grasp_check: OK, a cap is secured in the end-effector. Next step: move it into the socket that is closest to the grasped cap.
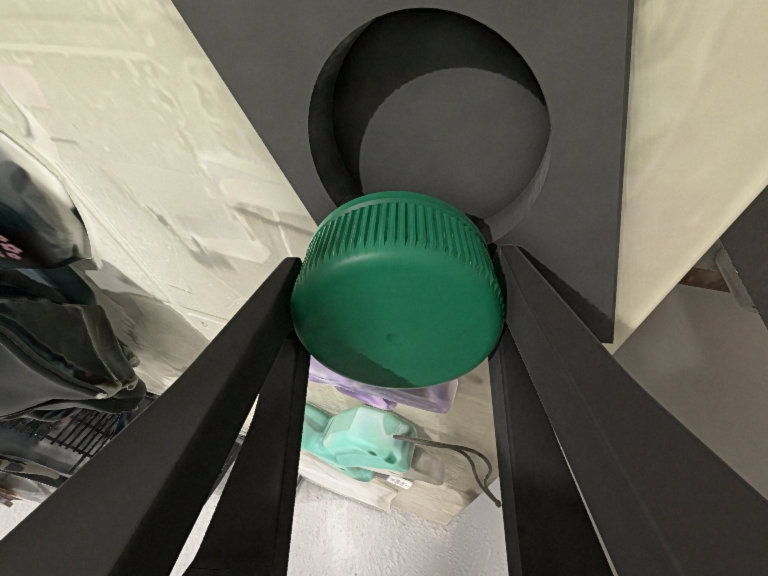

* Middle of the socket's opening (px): (416, 166)
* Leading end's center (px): (396, 276)
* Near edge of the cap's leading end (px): (433, 196)
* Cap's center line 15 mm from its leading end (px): (394, 323)
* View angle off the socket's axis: 31°
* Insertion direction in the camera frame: [0.33, -0.72, 0.61]
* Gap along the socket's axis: 7.5 mm
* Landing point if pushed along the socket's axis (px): (405, 255)

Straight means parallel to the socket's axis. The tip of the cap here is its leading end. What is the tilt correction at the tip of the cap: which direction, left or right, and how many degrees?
Right, 12°

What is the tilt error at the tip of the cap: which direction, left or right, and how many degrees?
Left, 12°

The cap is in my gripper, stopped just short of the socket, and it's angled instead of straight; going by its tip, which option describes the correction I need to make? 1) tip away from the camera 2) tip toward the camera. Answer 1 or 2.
2

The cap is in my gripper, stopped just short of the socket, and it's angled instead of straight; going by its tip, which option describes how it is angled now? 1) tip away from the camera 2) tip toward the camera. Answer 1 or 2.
1

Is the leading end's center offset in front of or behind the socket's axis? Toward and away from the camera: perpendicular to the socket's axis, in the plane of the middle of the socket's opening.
Behind

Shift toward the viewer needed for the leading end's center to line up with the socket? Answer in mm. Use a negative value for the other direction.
23.4
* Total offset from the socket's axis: 24.3 mm
